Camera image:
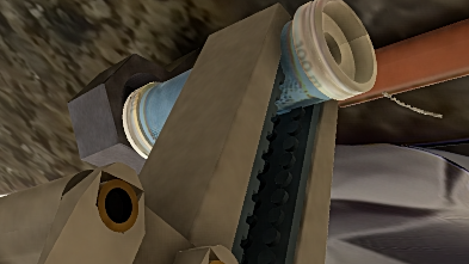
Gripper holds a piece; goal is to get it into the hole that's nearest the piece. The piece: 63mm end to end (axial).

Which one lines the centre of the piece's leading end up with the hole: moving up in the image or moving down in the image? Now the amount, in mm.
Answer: 4.6 mm up
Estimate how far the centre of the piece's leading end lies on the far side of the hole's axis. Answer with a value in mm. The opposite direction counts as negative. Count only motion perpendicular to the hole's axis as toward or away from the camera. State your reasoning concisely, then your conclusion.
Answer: Leading end at [151, 124], hole at [150, 107]
Gap along the axis ≈ 11.8 mm
Pushed straight in, it lands at [125, 135]
Its miss has a component of 34.9 px closer to the camera
Scale that way ≈ 2.56 px/mm
Offset = 34.9 / 2.56 = 13.6 mm
So: -13.6
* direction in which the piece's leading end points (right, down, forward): [-0.64, 0.34, 0.68]
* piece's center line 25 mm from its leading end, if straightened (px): [216, 96]
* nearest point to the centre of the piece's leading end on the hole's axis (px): [176, 95]
